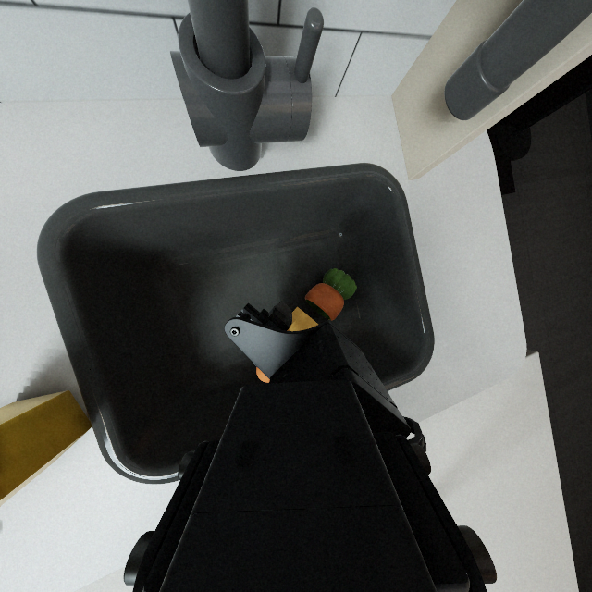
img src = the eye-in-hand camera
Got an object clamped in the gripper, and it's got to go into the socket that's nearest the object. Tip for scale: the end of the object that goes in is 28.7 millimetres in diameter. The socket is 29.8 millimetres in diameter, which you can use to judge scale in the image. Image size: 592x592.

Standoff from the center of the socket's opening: 12.4 mm
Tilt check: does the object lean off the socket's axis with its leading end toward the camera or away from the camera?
Toward
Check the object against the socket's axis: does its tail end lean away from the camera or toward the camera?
Away
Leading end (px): [310, 317]
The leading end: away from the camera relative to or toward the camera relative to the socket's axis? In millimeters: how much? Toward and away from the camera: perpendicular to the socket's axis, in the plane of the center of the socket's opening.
Unclear from this view: probably between 29.0 mm toward and 4.0 mm toward. A closer look or another angle would help.
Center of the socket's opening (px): [318, 309]
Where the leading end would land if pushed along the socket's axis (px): [319, 307]
